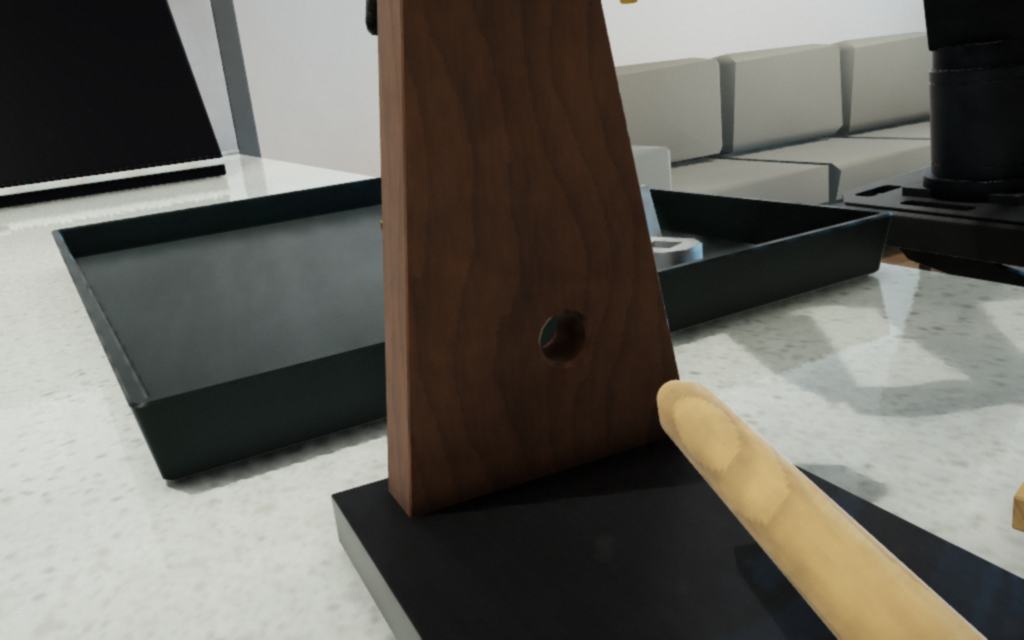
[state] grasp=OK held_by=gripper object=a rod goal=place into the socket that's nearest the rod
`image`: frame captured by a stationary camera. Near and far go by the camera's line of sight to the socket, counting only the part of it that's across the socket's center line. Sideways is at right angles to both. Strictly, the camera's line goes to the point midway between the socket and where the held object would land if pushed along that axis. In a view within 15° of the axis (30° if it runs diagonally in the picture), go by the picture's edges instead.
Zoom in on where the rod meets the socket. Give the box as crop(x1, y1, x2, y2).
crop(440, 150, 930, 640)
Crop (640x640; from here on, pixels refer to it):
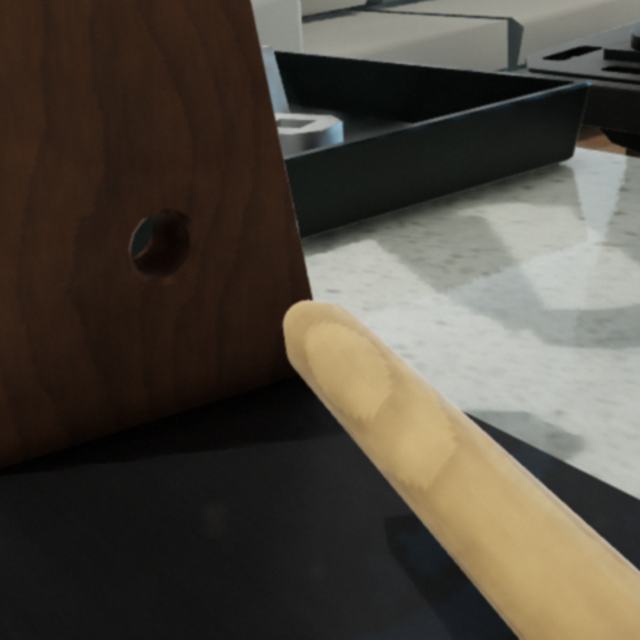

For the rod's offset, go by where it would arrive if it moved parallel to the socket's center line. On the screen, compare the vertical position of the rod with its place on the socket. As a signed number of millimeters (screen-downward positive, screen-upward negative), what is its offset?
+0.7 mm

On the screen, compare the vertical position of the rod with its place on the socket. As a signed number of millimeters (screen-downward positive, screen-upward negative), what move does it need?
-0.7 mm

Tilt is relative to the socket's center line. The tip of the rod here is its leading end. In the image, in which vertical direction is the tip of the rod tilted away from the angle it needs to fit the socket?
Up

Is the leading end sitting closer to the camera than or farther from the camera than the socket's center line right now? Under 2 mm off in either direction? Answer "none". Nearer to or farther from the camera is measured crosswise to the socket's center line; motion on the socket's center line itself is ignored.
none

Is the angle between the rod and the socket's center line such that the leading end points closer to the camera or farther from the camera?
Farther

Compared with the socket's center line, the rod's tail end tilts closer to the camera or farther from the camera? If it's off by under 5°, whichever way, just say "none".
Closer
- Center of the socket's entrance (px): (163, 247)
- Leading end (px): (306, 322)
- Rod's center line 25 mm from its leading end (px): (399, 419)
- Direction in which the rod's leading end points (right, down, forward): [-0.13, -0.24, 0.96]
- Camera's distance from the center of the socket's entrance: 14.8 cm
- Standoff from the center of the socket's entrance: 0.0325 m
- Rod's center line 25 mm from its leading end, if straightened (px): (479, 407)
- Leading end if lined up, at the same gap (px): (312, 318)
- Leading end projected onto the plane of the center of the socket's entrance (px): (158, 250)
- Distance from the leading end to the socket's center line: 0.0008 m
